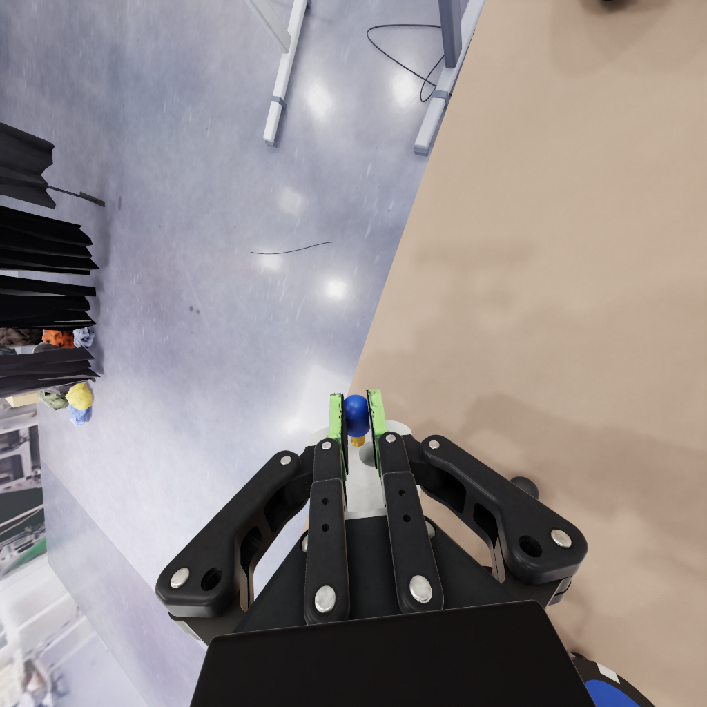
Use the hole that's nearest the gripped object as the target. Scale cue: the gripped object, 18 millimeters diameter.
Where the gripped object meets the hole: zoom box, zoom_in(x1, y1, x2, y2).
zoom_in(310, 380, 420, 490)
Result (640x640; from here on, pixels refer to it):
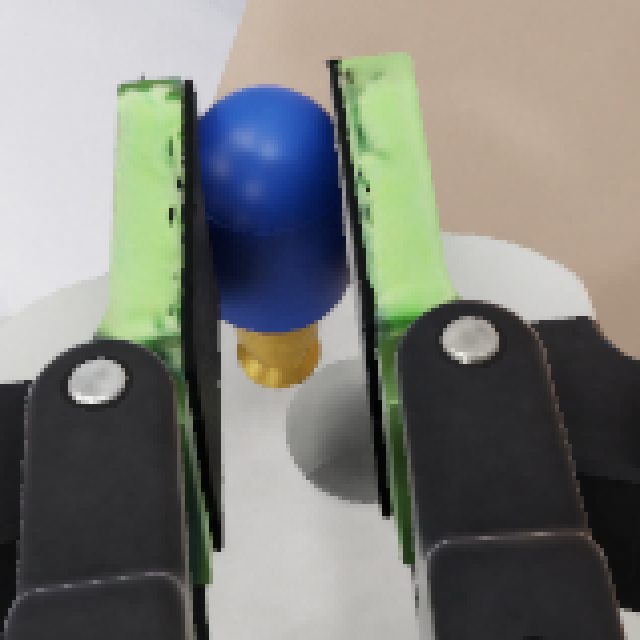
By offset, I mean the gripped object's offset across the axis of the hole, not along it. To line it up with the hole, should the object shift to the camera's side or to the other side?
the camera's side
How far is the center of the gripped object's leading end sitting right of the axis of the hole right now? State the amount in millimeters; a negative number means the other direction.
-10.2
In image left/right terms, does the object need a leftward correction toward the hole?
No
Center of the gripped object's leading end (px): [279, 360]
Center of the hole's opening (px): [365, 427]
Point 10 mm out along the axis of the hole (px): [365, 381]
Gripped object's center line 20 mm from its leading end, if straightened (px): [273, 257]
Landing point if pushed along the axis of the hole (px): [283, 419]
